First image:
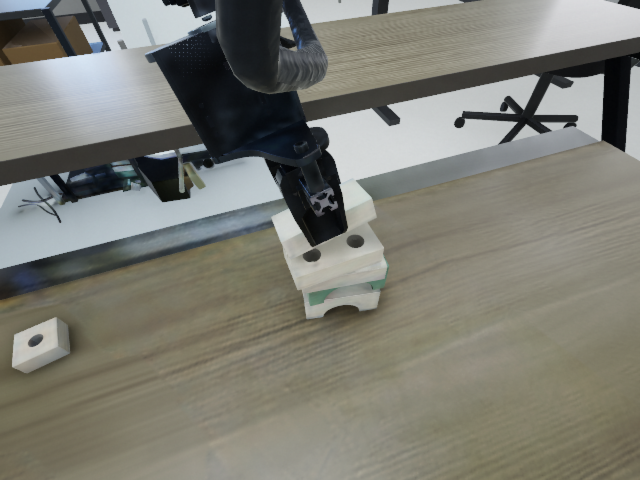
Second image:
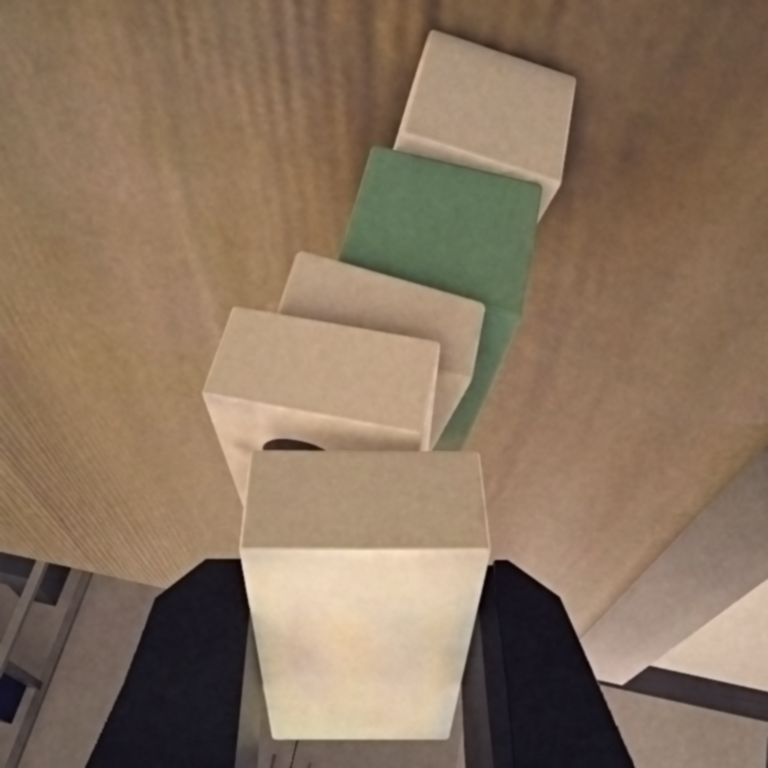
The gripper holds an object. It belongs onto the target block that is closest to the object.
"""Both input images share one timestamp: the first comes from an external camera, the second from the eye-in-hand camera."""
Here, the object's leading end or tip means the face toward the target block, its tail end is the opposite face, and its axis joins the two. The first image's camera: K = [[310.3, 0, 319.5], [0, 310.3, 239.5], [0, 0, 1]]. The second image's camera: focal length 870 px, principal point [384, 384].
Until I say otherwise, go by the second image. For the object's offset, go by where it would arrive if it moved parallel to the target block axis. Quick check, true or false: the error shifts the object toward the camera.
True

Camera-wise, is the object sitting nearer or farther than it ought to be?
nearer

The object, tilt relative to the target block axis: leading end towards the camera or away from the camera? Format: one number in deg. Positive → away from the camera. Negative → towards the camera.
14

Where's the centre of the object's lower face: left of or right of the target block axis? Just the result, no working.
right

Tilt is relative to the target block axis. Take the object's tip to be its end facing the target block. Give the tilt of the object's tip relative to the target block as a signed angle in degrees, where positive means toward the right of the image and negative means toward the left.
-11°
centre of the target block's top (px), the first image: [332, 245]
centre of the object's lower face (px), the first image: [326, 226]
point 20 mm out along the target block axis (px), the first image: [332, 223]
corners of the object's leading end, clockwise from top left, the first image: [279, 233], [358, 196], [378, 217], [290, 260]
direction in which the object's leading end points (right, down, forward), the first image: [0.31, 0.71, 0.63]
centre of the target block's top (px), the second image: [322, 502]
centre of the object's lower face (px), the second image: [362, 568]
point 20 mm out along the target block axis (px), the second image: [289, 625]
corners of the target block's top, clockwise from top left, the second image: [197, 391], [423, 434], [410, 579], [254, 547]
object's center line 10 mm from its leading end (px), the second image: [362, 629]
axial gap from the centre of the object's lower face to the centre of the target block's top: 9.5 mm
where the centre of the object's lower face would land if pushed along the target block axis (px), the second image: [375, 511]
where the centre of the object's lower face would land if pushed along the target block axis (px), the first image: [326, 236]

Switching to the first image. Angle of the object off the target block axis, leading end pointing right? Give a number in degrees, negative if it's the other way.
16

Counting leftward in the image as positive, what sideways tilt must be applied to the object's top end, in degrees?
-16°
